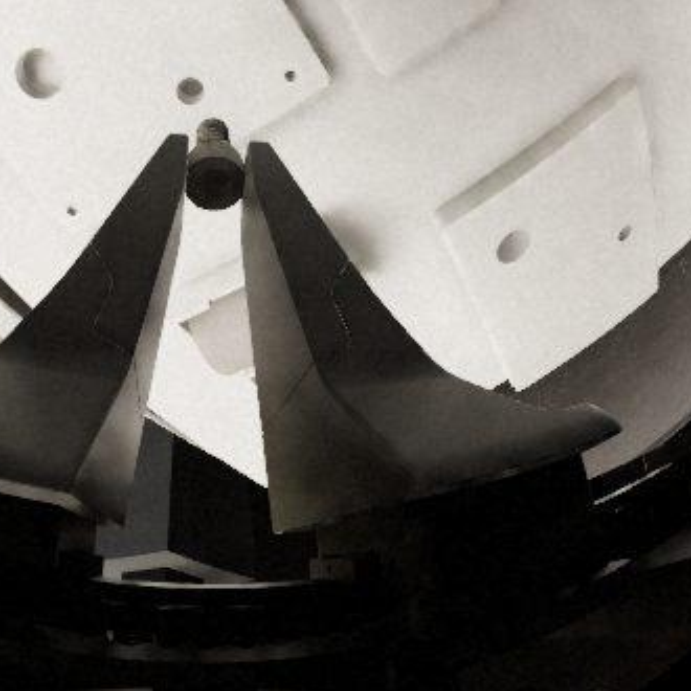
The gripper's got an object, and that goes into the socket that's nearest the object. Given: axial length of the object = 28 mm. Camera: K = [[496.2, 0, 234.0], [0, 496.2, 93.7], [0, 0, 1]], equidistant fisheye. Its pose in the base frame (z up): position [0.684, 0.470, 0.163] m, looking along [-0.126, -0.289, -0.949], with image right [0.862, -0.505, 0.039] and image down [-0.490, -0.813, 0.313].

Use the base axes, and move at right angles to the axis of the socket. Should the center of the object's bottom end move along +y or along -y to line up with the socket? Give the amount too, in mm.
4 mm +y

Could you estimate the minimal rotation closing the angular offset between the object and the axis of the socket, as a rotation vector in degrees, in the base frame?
[0, -1, 0]
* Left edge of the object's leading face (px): (196, 131)

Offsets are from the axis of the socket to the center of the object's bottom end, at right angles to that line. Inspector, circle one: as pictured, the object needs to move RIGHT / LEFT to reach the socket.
Left

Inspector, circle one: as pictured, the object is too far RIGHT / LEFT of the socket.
Right

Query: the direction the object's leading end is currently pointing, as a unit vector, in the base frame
[-0.02, 0.00, -1.00]
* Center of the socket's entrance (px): (190, 91)
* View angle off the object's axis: 22°
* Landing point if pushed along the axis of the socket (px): (212, 91)
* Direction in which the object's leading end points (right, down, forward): [-0.06, -0.30, 0.95]

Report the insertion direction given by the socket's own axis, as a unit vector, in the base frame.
[0.00, 0.00, -1.00]
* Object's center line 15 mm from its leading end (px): (213, 156)
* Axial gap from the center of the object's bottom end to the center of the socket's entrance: 33 mm
